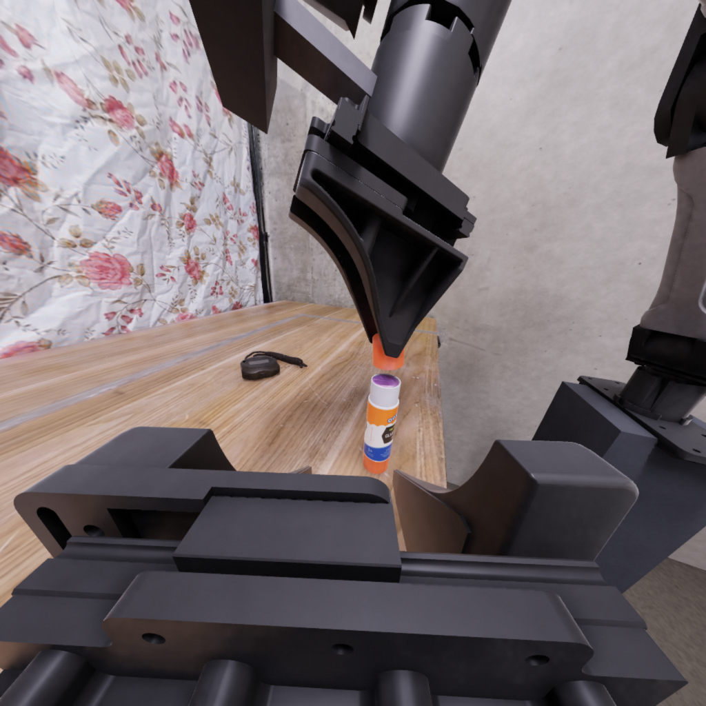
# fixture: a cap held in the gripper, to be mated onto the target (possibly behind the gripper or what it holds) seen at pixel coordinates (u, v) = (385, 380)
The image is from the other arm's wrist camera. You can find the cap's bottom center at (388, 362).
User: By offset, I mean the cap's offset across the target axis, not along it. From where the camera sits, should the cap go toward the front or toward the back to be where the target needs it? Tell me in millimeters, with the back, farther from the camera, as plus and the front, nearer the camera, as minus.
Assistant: -13.9 mm

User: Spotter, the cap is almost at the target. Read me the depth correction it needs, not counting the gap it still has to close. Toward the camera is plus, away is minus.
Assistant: +13.9 mm

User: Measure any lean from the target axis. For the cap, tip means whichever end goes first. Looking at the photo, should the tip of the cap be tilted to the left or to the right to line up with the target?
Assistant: To the left.

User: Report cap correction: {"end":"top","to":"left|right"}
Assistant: {"end":"top","to":"right"}

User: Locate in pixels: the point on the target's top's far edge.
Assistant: (386, 373)

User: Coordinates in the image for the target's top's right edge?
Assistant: (401, 382)

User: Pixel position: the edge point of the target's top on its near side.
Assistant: (384, 388)

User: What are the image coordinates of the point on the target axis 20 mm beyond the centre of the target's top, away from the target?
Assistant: (388, 358)

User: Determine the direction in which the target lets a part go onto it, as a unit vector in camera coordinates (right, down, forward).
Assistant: [-0.05, 0.92, 0.39]

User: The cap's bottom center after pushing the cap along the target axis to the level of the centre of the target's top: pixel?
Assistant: (386, 372)

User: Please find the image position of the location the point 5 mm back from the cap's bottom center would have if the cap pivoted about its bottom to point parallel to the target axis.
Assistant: (388, 357)
